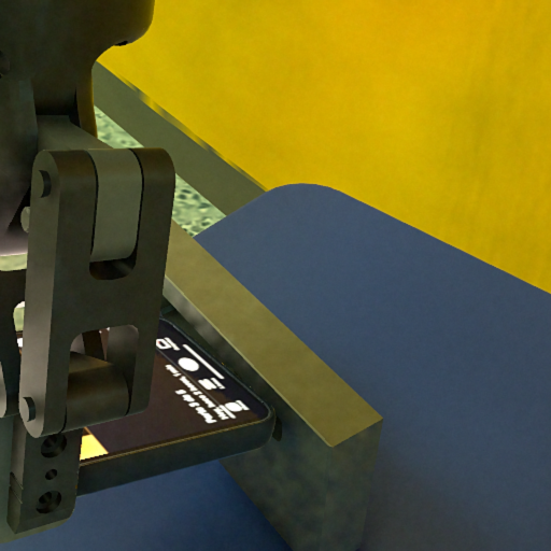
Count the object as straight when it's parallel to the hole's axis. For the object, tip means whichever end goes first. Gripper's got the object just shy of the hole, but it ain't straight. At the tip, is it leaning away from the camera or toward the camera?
Away

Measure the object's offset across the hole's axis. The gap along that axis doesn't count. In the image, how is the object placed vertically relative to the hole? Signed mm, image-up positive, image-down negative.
-3.5 mm

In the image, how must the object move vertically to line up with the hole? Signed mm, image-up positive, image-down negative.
+3.5 mm

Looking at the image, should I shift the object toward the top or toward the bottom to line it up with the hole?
Shift it toward the top of the image.

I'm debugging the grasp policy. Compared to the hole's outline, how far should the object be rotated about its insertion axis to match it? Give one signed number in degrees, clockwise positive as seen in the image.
8°

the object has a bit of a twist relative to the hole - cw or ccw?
ccw

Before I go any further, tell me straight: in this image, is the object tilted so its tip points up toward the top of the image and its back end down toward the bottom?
No

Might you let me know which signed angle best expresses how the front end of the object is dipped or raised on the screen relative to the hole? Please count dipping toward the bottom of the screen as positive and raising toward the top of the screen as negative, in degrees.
+12°

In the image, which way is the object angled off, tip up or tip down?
Tip down

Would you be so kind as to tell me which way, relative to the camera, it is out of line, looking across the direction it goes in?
Toward the camera
